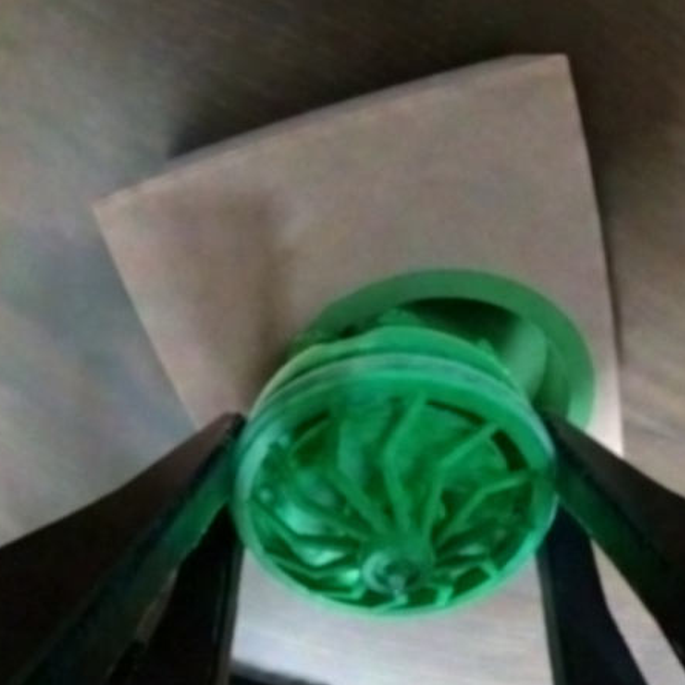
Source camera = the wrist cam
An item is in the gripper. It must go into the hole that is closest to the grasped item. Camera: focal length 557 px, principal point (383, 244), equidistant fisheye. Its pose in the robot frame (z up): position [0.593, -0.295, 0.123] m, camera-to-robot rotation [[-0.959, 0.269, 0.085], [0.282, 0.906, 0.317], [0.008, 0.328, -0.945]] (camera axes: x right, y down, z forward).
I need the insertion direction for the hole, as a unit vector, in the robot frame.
[0.00, 0.00, -1.00]
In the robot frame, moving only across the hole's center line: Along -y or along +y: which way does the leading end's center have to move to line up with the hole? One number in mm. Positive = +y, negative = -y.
2
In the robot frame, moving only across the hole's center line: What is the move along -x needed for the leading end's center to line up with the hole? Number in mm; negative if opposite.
9
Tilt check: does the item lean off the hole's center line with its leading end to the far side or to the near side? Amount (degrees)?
6° to the far side
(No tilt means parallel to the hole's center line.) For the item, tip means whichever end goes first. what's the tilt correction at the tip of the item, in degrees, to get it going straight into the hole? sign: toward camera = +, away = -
+6°
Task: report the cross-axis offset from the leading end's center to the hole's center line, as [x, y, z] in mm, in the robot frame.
[-8.9, 2.1, 0.0]
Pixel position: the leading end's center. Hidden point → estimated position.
(390, 434)
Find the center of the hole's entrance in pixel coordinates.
(438, 419)
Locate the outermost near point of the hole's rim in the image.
(429, 295)
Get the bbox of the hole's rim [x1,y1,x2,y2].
[302, 296, 569, 512]
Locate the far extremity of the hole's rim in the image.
(443, 512)
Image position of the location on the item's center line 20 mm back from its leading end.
(393, 502)
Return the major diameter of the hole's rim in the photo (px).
270
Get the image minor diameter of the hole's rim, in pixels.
213
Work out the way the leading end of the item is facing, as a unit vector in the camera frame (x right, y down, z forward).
[-0.01, -0.23, 0.97]
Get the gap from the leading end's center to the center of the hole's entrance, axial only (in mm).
4
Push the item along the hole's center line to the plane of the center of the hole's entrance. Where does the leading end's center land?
(390, 422)
